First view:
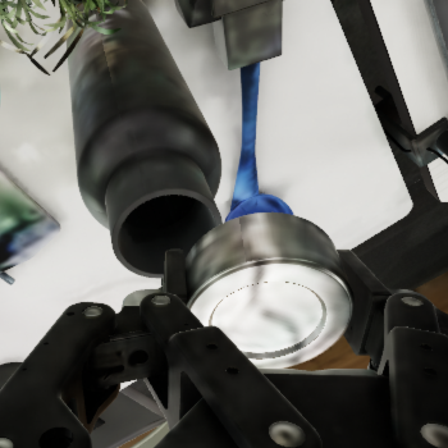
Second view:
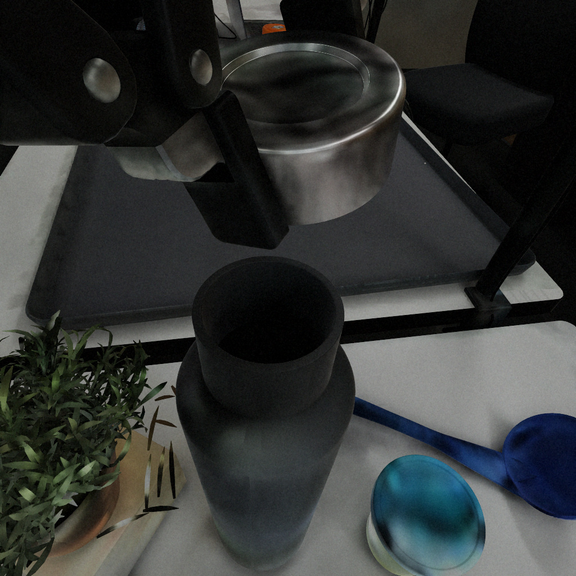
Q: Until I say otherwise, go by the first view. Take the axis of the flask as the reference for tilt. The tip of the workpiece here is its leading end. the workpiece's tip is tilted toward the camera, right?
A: no
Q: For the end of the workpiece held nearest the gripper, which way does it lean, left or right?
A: left
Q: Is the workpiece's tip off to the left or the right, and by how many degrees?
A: The right, 10°
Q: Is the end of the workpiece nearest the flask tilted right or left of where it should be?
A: right
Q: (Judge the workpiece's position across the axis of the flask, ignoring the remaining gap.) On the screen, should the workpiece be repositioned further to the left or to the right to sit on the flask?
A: It should be repositioned further to the left.
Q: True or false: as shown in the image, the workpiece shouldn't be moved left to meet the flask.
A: False
